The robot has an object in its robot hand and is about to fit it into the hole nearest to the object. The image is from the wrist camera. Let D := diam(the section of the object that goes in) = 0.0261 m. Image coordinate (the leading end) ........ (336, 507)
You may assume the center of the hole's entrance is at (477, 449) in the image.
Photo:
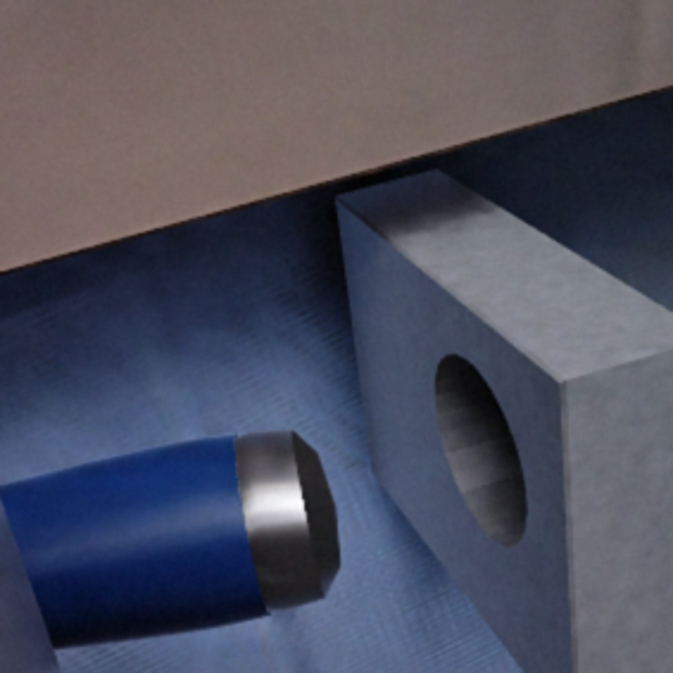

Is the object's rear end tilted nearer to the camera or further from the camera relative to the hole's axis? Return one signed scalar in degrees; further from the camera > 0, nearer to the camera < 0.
+13.1
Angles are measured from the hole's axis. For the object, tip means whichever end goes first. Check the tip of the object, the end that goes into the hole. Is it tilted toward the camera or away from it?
Toward the camera
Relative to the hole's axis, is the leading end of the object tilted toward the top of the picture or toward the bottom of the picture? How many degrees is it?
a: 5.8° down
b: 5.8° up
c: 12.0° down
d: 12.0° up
a
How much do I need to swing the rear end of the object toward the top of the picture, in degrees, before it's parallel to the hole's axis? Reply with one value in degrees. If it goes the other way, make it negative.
-5.8
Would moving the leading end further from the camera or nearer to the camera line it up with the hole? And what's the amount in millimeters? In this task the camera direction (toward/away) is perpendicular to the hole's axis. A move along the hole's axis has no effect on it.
further, 14.5 mm
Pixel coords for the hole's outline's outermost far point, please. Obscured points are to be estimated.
(447, 459)
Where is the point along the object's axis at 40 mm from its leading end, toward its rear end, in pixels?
(65, 558)
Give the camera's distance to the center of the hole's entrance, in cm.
18.8 cm
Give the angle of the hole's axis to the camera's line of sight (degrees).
70.4°
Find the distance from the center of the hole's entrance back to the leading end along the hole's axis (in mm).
27.6 mm
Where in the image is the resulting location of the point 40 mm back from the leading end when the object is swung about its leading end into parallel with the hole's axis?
(63, 588)
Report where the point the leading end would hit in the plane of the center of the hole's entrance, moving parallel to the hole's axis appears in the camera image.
(515, 454)
